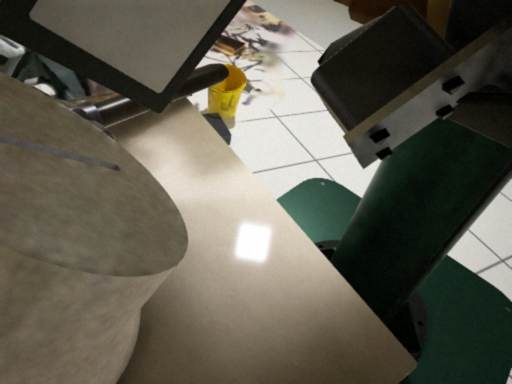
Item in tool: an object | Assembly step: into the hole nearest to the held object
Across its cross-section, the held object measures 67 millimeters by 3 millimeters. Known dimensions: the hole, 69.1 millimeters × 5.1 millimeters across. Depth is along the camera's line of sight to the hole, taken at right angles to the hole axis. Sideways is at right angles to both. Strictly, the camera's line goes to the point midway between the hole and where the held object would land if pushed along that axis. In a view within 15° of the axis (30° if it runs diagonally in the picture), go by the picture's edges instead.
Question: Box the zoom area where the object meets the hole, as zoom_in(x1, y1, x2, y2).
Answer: zoom_in(20, 0, 270, 250)
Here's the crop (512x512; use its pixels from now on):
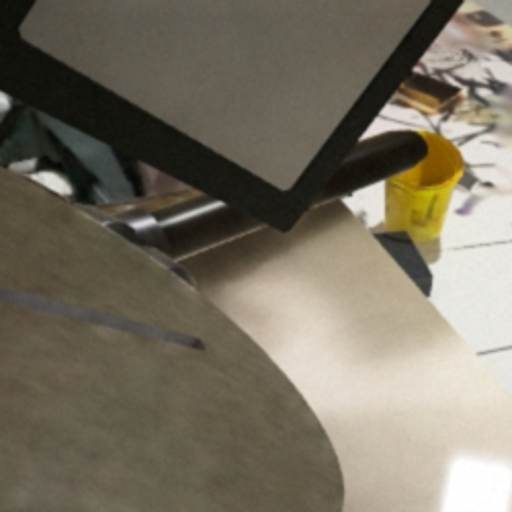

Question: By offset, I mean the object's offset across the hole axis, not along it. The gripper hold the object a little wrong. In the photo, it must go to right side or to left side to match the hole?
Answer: Right side

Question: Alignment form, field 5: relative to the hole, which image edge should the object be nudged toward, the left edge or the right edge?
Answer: Right edge

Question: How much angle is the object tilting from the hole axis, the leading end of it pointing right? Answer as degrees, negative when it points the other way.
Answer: 0

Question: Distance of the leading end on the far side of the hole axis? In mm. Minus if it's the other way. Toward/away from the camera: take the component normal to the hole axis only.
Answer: -10.9

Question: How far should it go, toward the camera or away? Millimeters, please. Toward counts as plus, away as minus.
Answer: -10.9 mm
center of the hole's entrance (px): [65, 309]
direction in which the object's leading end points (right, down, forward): [-0.64, 0.75, 0.16]
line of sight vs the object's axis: 79°
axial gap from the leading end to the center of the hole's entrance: 31.8 mm
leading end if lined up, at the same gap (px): [170, 163]
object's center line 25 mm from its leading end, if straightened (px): [247, 30]
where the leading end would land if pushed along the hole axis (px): [37, 323]
